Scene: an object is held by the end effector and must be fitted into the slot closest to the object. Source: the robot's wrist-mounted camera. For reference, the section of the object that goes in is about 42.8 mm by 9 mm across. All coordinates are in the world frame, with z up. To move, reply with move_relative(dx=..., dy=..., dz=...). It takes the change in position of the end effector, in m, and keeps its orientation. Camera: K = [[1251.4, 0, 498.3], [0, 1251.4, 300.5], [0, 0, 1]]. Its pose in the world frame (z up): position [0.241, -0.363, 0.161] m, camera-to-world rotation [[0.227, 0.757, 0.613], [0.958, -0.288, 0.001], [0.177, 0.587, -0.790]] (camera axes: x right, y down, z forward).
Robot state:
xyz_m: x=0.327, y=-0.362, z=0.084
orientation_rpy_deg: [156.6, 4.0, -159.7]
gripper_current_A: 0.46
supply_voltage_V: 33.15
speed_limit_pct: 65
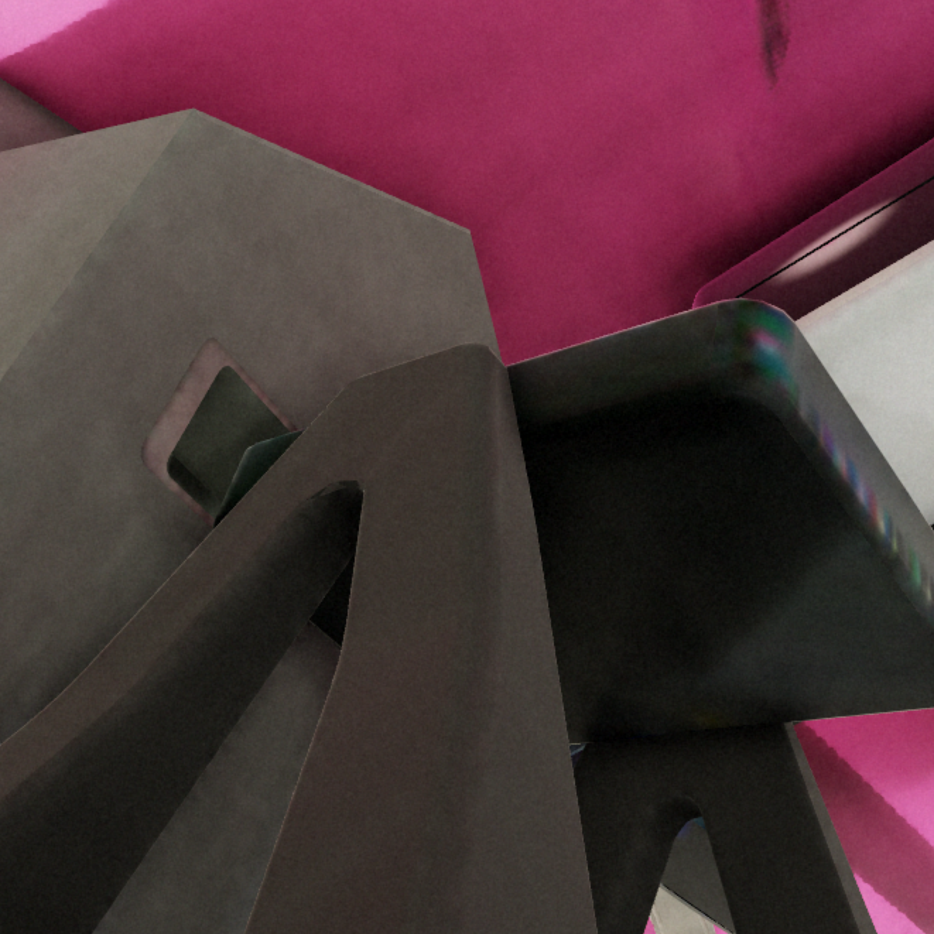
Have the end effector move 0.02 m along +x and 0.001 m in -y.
move_relative(dx=0.020, dy=-0.001, dz=0.000)

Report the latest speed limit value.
65%

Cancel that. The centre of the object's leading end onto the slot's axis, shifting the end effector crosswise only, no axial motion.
move_relative(dx=0.000, dy=0.004, dz=-0.007)
